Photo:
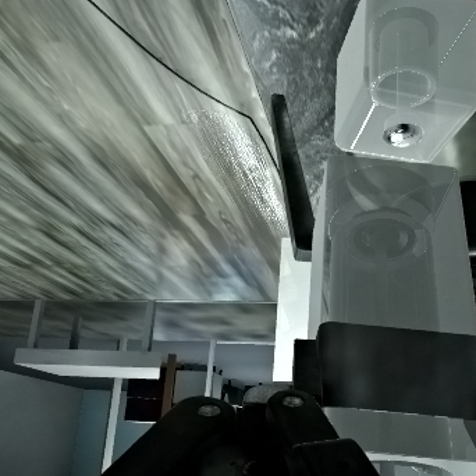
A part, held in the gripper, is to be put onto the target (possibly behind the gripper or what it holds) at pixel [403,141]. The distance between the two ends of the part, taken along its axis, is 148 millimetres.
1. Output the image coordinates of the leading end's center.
(379, 204)
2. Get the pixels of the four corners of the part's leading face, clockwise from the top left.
(327, 152), (460, 166), (421, 247), (312, 236)
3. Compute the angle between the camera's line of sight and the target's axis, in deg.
58.2
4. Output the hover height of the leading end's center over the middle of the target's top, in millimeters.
28
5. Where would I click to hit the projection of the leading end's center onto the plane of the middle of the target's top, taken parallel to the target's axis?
(380, 139)
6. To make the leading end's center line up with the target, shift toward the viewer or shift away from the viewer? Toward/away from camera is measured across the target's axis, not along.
away
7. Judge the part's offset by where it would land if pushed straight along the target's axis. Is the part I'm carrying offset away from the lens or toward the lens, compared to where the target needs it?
It's offset toward the lens.
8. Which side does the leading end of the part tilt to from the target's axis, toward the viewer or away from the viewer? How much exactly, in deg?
16.1° away
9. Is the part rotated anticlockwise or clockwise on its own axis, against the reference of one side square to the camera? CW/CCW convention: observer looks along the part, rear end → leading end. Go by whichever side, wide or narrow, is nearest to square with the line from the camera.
clockwise
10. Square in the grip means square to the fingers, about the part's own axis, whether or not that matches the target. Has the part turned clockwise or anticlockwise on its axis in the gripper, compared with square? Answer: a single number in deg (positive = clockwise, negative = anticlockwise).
2.6
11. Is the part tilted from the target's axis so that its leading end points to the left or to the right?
left
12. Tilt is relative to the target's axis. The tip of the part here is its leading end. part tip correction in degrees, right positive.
2.2
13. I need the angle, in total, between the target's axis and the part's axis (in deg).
16.3
